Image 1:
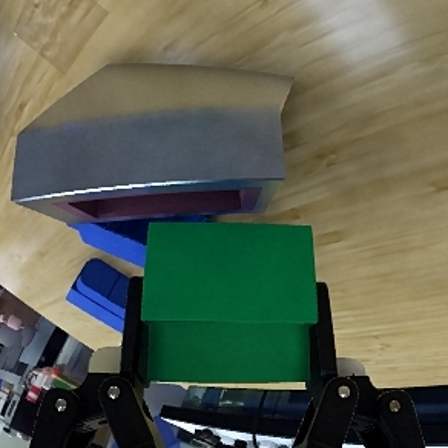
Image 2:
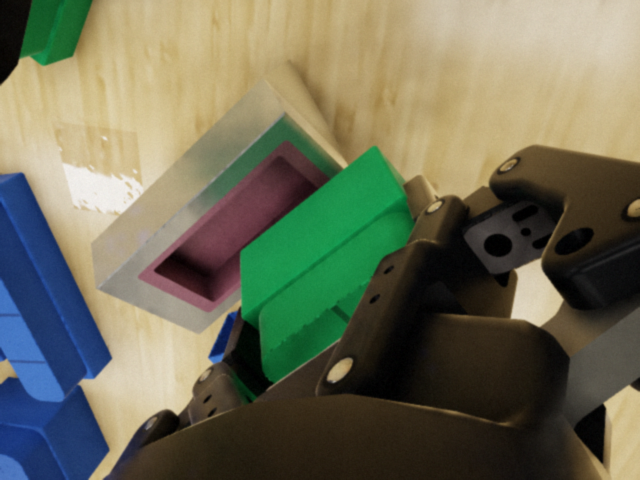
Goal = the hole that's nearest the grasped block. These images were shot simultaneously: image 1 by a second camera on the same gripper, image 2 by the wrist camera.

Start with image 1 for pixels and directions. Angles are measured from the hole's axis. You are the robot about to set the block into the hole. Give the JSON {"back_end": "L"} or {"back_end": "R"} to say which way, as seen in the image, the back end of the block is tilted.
{"back_end": "L"}
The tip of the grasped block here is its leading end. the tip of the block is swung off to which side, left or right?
right
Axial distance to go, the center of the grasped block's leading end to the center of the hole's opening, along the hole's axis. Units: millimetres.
13 mm
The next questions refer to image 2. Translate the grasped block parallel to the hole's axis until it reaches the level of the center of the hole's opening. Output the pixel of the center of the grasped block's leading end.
(319, 207)
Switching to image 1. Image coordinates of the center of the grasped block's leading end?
(229, 239)
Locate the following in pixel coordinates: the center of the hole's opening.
(159, 204)
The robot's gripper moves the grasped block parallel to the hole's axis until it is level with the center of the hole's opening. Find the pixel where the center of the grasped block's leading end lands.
(228, 209)
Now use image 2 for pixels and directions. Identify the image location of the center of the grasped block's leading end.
(331, 228)
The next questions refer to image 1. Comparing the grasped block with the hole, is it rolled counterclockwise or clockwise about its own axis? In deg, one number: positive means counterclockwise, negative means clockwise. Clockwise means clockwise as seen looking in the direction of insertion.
-1
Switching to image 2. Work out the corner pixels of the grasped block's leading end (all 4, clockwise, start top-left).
(238, 252), (375, 143), (424, 203), (293, 300)
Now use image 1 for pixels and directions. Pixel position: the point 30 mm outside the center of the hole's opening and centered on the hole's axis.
(161, 283)
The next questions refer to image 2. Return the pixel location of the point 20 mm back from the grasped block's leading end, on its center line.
(340, 258)
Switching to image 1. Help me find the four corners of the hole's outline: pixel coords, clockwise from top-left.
(66, 203), (245, 189), (240, 209), (96, 218)
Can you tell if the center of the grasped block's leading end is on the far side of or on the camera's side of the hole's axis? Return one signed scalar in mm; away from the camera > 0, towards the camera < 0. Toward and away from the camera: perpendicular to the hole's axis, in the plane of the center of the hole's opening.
+13
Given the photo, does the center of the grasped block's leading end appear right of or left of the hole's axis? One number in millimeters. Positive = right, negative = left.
+28
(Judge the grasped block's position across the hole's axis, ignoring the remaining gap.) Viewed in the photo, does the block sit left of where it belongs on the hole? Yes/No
No
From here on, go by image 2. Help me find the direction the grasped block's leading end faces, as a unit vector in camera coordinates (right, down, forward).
[-0.13, -0.52, 0.84]
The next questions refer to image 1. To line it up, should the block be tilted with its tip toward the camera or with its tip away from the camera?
Tilt it 16° with its tip toward the camera.
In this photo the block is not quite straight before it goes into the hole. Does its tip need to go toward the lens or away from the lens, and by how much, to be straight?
Toward the lens, 16°
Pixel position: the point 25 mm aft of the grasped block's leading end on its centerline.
(229, 297)
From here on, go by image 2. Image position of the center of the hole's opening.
(243, 234)
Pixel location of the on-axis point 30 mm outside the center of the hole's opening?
(266, 290)
